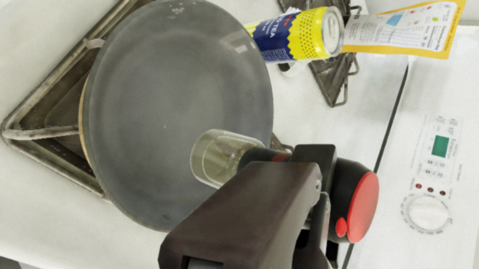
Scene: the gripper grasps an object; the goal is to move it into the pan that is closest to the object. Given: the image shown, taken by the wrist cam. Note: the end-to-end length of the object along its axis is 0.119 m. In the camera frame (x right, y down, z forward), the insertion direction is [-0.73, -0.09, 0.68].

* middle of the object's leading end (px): [210, 155]
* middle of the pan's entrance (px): [206, 119]
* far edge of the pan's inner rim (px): [270, 131]
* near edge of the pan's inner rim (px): [91, 97]
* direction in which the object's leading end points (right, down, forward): [-0.72, -0.18, 0.67]
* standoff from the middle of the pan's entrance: 32.5 mm
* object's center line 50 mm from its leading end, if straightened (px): [260, 165]
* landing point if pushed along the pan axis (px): [185, 149]

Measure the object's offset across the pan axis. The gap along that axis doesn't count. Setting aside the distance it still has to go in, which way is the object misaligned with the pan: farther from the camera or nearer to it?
Nearer

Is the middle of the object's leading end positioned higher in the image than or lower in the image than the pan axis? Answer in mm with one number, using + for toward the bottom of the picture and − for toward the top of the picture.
29.1

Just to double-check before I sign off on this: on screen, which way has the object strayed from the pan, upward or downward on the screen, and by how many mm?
Downward, 29.1 mm

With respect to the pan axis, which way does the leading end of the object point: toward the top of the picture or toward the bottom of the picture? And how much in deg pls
up, 5.2°

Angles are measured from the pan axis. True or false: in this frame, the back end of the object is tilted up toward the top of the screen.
False
